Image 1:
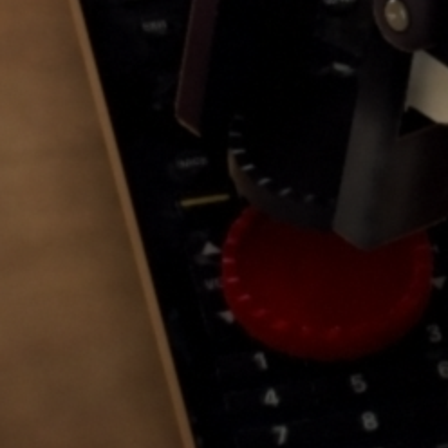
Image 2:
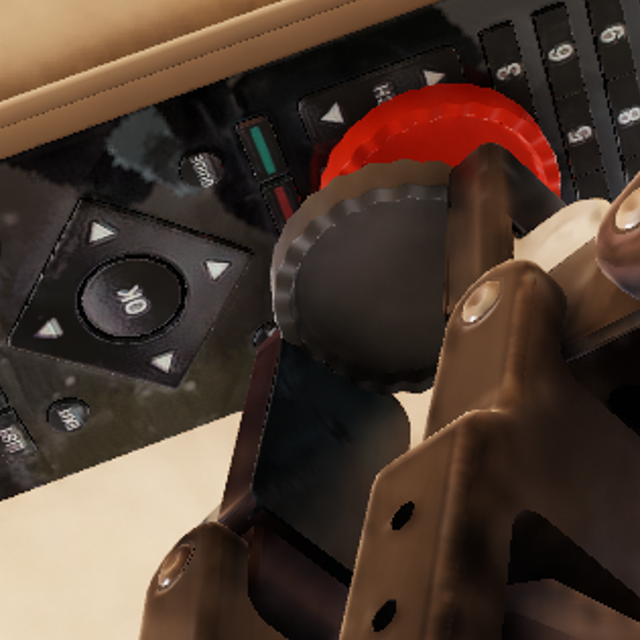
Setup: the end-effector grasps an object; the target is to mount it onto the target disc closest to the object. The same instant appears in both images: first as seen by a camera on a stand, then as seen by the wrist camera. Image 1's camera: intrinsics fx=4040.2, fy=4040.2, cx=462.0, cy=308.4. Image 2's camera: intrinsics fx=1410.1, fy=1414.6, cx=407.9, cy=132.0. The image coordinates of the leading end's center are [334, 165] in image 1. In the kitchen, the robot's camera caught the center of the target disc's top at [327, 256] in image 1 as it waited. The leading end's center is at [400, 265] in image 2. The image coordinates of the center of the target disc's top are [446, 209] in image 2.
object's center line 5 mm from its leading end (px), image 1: [335, 140]
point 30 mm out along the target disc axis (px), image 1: [331, 126]
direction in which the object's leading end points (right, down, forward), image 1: [-0.03, 0.73, 0.68]
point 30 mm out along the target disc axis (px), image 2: [511, 349]
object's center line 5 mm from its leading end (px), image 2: [404, 290]
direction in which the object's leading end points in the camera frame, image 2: [-0.12, -0.53, 0.84]
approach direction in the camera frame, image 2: [-0.23, -0.50, 0.83]
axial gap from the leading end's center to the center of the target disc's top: 11.4 mm
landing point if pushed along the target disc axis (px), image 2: [380, 216]
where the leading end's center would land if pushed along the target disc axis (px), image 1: [333, 213]
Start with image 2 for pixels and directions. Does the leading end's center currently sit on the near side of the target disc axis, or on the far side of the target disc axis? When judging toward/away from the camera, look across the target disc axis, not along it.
near side
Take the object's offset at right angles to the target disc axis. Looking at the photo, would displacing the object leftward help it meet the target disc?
No
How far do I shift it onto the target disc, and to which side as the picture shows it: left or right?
8.5 mm to the right
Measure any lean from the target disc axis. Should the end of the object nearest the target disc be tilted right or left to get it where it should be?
left
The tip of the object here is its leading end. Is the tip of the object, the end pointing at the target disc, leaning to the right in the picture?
Yes
